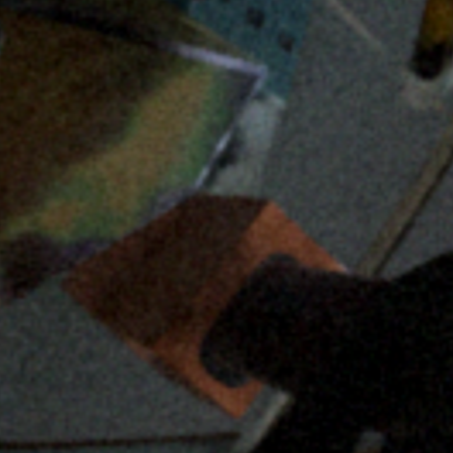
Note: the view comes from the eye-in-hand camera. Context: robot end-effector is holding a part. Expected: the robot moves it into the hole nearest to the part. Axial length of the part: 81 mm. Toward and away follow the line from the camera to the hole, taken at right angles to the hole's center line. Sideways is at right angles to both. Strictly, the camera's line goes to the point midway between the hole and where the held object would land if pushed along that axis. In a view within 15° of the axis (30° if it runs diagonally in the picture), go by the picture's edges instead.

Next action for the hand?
Move the part 7.4 mm further from the camera. Then slide it straight in.
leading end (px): (250, 312)
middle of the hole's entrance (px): (258, 320)
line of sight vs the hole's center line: 27°
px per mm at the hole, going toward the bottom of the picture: 4.8
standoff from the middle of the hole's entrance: 10.5 mm
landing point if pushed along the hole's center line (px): (228, 305)
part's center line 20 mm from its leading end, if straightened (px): (298, 328)
